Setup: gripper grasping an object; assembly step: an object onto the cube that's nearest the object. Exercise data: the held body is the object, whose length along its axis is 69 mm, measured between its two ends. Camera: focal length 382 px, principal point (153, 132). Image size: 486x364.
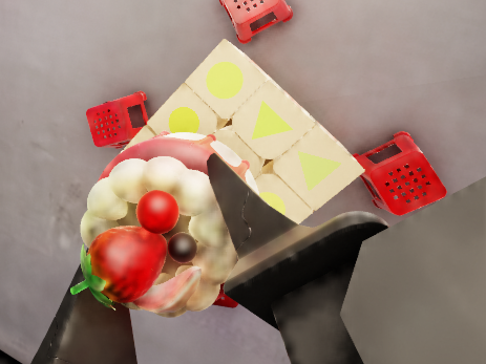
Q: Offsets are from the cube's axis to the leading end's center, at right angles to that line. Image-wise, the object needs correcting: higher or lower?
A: Higher
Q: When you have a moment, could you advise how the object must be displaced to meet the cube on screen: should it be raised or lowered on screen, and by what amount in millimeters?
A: Raised, 15.5 mm
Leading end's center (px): (189, 206)
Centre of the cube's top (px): (224, 165)
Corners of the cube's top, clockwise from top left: (223, 36), (367, 170), (225, 286), (110, 160)
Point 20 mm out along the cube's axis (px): (216, 173)
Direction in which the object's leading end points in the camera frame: [0.34, -0.10, 0.93]
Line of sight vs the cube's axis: 14.4 deg
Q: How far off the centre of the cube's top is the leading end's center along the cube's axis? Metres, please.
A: Unclear when looking along the axis: about 0.0090 to 0.0300 m. A look from the side would settle it.
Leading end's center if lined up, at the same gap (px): (215, 174)
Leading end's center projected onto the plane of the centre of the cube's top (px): (201, 193)
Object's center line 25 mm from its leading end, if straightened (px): (172, 224)
